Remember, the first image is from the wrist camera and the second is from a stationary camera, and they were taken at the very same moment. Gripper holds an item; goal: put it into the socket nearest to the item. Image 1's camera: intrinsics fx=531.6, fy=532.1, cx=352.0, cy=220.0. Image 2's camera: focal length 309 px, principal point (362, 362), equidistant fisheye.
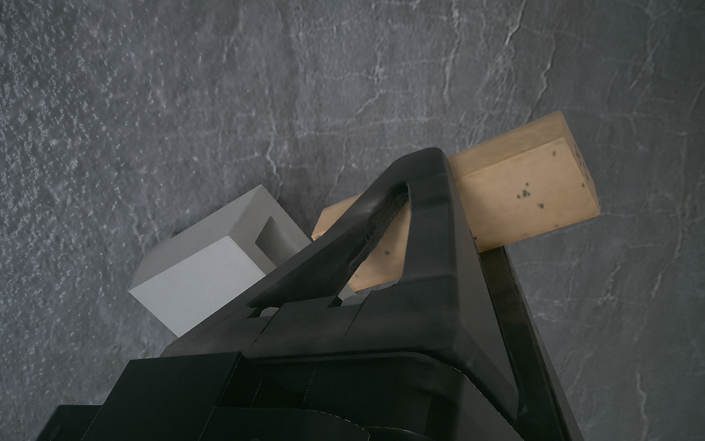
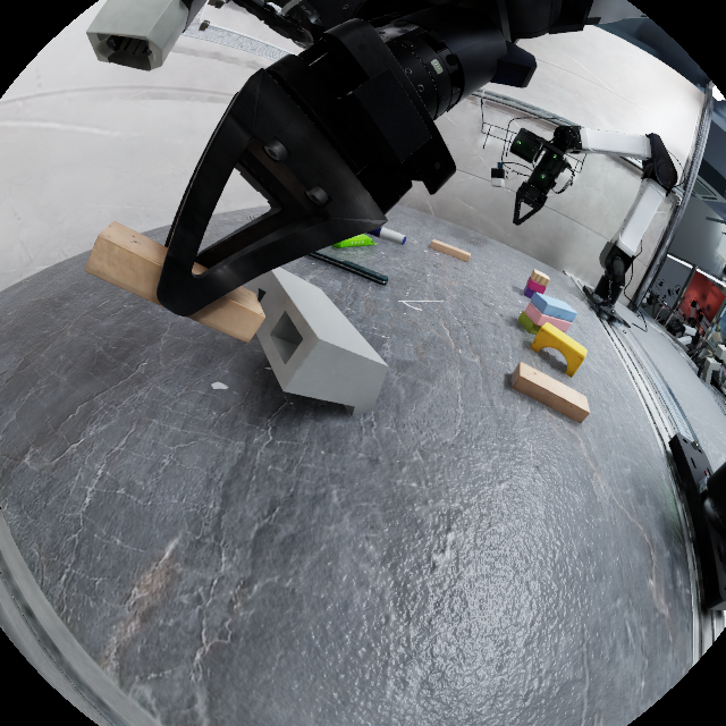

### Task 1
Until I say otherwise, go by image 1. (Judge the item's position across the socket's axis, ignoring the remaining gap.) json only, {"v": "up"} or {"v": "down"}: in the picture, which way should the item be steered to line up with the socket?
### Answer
{"v": "up"}
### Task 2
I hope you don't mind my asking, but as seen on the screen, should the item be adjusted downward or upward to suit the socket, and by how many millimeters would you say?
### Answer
Upward, 5.5 mm
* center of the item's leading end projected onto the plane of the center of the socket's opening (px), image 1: (297, 269)
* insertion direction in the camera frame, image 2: [0.62, 0.23, 0.74]
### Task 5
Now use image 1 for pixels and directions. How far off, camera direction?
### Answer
1.9 mm too far from the camera.
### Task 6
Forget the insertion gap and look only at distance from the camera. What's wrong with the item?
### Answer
Too far from the camera.
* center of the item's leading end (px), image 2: (252, 317)
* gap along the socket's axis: 17.4 mm
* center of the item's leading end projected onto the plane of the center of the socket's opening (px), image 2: (282, 328)
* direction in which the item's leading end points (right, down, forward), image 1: [-0.81, 0.32, 0.49]
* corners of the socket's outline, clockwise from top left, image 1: (270, 215), (316, 267), (304, 297), (254, 243)
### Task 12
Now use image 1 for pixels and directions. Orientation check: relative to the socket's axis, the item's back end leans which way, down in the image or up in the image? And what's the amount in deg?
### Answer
4° down
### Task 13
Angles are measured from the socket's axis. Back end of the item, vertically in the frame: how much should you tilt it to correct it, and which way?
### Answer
4°, up
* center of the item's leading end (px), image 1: (338, 250)
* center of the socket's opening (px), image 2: (285, 336)
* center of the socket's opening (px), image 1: (287, 256)
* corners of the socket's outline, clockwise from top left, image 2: (285, 310), (303, 339), (285, 365), (269, 334)
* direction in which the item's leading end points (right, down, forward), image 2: [0.62, 0.31, 0.72]
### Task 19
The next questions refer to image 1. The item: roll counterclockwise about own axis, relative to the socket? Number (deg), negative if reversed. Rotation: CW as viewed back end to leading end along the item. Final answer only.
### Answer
1
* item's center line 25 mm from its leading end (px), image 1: (406, 225)
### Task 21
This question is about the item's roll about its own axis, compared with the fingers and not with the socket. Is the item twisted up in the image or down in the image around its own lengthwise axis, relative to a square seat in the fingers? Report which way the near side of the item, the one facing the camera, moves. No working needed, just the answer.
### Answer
up
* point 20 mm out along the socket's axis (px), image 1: (334, 232)
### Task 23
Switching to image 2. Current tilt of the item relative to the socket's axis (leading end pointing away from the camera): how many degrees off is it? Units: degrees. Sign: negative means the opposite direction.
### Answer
-2
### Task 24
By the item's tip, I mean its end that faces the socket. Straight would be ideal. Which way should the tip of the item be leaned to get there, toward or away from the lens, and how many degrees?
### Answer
Away from the lens, 2°
